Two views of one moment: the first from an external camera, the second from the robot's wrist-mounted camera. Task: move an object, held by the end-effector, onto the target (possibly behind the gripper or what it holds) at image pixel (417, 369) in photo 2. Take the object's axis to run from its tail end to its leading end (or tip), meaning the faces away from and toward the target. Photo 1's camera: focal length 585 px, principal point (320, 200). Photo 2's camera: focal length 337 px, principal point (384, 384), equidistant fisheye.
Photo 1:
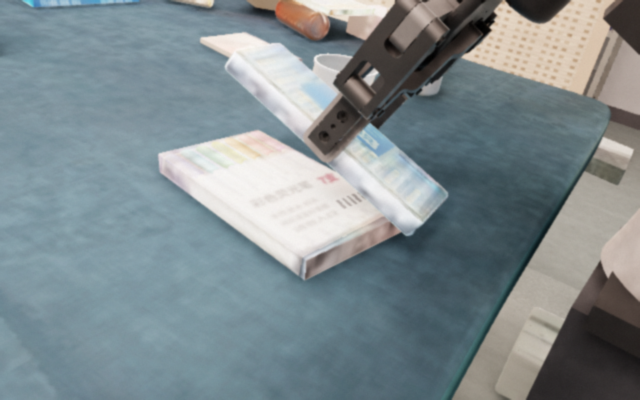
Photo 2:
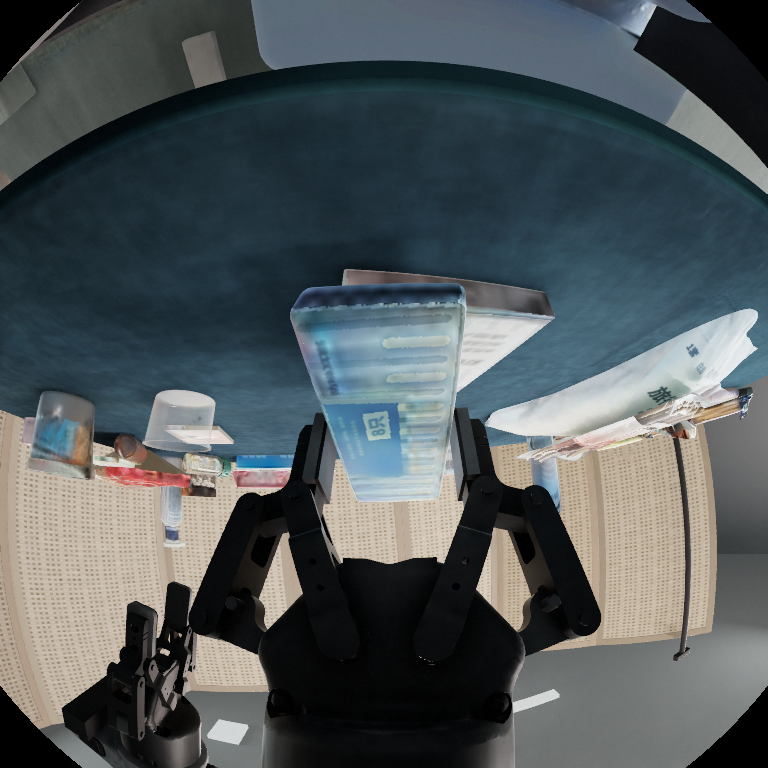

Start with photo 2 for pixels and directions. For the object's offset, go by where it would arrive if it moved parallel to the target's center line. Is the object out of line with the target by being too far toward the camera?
Yes
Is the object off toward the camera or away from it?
toward
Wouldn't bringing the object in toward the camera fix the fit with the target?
No
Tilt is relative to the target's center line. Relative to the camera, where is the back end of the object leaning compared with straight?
Toward the camera
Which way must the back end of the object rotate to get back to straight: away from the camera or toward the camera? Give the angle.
Away from the camera, 24°
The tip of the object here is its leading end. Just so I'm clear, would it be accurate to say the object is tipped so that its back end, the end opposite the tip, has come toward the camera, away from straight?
Yes
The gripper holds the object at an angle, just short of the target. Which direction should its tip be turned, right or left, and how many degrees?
Left, 2 degrees
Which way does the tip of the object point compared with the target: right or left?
Right
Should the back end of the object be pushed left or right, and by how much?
Right, 2°
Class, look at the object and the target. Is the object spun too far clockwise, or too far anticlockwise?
anticlockwise
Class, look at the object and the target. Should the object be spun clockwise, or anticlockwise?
clockwise
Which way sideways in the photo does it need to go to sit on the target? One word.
right
